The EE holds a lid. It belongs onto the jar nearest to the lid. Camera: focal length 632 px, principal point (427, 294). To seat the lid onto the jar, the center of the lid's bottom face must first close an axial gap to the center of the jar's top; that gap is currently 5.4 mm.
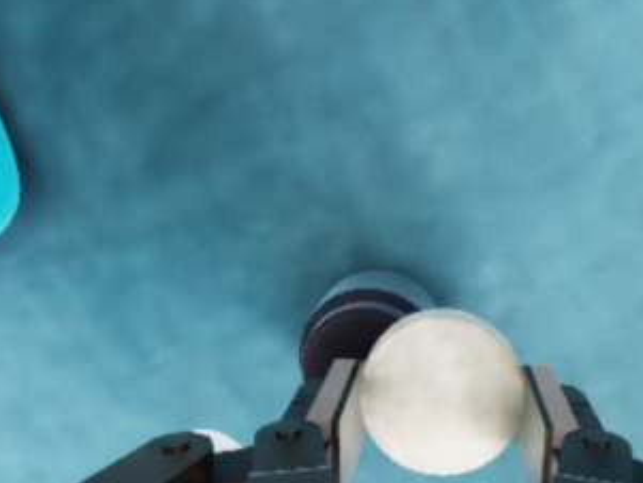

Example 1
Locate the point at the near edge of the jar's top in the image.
(374, 311)
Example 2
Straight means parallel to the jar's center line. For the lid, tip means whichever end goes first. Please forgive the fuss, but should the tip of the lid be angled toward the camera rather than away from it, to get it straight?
Yes
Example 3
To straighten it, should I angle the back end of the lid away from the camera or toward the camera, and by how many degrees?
Away from the camera, 5 degrees
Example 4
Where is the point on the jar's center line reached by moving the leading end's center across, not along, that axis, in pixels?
(361, 380)
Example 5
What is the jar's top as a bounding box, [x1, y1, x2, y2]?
[300, 310, 429, 431]
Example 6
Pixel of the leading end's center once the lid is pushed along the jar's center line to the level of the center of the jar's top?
(442, 376)
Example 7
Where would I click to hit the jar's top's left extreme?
(300, 360)
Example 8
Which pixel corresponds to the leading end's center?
(442, 384)
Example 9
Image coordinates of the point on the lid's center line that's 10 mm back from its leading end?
(441, 398)
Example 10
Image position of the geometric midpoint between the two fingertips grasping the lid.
(441, 407)
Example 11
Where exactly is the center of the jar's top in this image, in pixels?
(364, 372)
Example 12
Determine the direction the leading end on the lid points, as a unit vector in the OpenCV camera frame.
[0.03, -0.19, 0.98]
